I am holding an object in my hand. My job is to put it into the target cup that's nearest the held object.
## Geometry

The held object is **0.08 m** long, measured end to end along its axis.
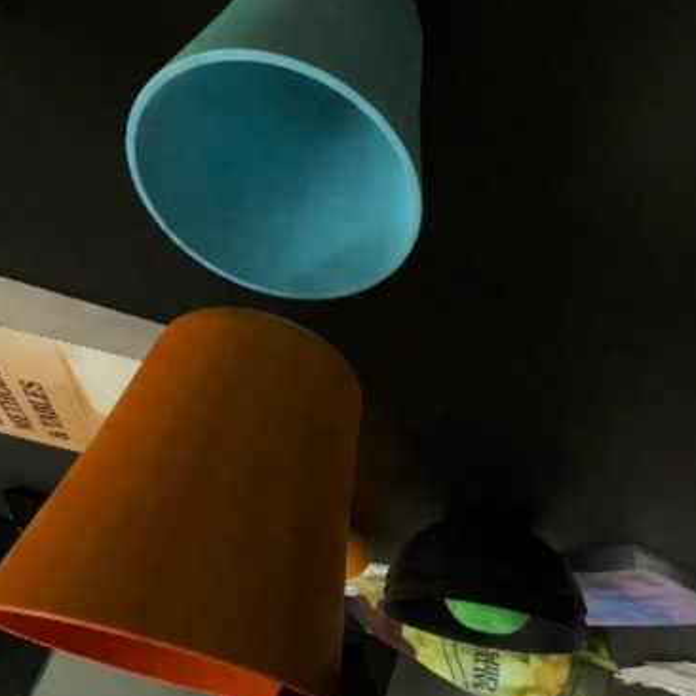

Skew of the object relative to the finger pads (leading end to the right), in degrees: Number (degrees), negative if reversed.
7
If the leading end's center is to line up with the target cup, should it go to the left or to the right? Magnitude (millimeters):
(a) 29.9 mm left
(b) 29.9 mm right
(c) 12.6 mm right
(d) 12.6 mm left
d
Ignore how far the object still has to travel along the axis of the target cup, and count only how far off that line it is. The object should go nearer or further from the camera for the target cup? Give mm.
Nearer, 32.5 mm.
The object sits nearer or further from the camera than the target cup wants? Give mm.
Further, 32.5 mm.
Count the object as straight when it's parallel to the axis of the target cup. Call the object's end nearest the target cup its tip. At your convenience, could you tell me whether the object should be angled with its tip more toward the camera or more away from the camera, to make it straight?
Toward
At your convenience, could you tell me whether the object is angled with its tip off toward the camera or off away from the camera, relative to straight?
Away
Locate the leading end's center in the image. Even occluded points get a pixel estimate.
(263,370)
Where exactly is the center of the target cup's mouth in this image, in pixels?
(272,201)
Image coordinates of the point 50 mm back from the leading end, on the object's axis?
(205,534)
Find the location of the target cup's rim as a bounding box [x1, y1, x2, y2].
[135, 62, 411, 294]
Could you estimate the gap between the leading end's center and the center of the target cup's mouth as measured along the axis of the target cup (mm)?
31.2 mm
